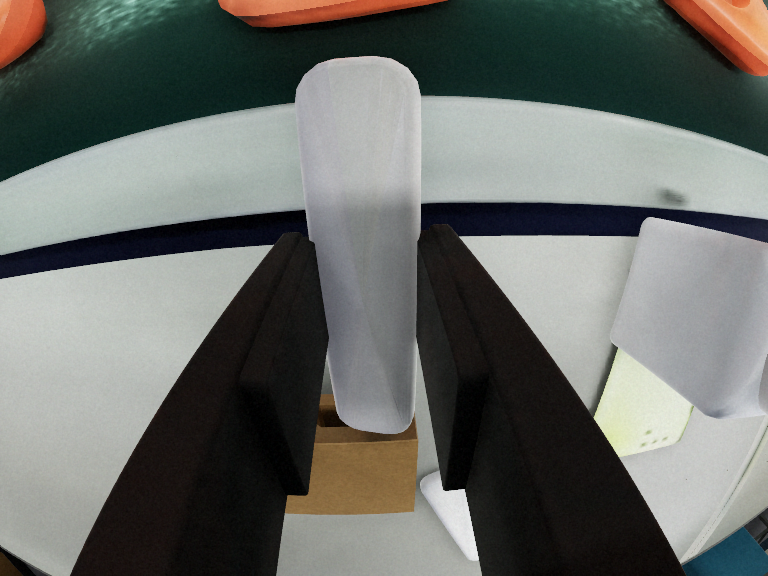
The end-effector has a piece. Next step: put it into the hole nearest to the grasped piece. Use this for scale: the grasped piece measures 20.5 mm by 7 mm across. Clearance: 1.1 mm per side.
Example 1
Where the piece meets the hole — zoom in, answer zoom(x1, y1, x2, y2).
zoom(210, 126, 660, 576)
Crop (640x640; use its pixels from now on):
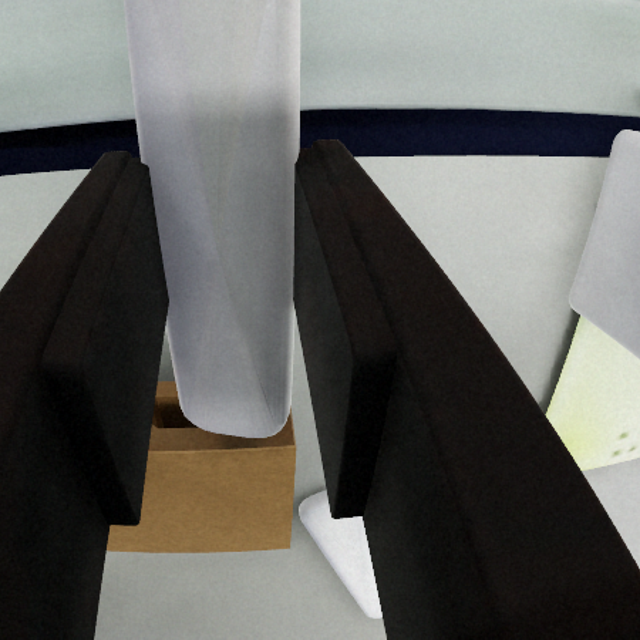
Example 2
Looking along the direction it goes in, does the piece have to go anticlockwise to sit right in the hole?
Yes
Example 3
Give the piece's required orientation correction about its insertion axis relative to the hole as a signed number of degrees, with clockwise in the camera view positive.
-13°
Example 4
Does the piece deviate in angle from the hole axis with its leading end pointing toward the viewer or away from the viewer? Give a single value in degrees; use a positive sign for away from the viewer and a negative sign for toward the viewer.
1
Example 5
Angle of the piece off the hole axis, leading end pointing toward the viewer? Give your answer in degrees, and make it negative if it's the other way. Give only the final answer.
-1
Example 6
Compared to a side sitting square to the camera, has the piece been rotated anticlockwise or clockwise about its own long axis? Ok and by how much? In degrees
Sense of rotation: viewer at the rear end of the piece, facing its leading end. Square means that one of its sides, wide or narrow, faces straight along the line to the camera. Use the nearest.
15° clockwise
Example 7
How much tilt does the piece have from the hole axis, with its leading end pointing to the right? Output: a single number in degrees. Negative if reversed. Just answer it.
0
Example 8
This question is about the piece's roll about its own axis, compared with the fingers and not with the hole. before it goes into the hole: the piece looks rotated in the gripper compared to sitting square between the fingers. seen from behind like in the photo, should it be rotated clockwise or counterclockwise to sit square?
counterclockwise
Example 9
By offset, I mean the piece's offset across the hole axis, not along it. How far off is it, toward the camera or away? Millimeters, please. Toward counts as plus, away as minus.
+10.5 mm
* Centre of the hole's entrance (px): (201, 411)
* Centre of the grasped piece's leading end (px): (236, 426)
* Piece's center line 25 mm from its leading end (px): (229, 334)
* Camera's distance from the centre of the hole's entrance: 11.5 cm
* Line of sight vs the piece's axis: 37°
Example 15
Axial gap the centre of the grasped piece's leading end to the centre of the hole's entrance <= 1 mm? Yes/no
No
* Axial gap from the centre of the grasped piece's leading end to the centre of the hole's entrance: 6.6 mm
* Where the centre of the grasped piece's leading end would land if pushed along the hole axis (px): (238, 445)
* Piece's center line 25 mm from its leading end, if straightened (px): (228, 331)
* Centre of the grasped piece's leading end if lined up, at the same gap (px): (198, 391)
